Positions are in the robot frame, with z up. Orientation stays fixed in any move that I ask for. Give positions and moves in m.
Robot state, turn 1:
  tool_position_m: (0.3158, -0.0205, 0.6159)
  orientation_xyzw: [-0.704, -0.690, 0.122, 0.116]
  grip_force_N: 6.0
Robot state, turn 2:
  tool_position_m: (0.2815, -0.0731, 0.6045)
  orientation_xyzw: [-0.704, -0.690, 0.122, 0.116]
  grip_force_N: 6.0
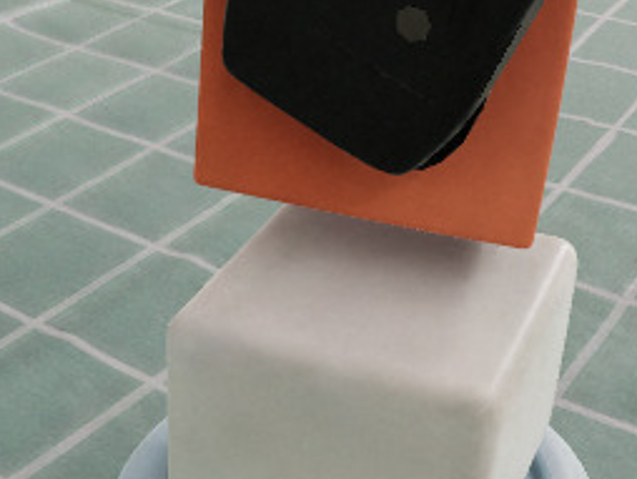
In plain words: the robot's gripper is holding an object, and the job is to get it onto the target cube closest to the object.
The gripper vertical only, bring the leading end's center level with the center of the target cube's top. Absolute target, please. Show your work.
Now at (0.2815, -0.0731, 0.6045)
Move by (0.0000, 0.0000, -0.0067)
x: 0.2815 + 0.0000 = 0.2815
y: -0.0731 + 0.0000 = -0.0731
z: 0.6045 - 0.0067 = 0.5978
=> (0.2815, -0.0731, 0.5978)

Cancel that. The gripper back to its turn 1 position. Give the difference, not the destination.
(0.0343, 0.0526, 0.0114)

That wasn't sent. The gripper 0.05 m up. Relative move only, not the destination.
(0.0000, 0.0000, 0.0500)

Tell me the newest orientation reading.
[-0.704, -0.690, 0.122, 0.116]
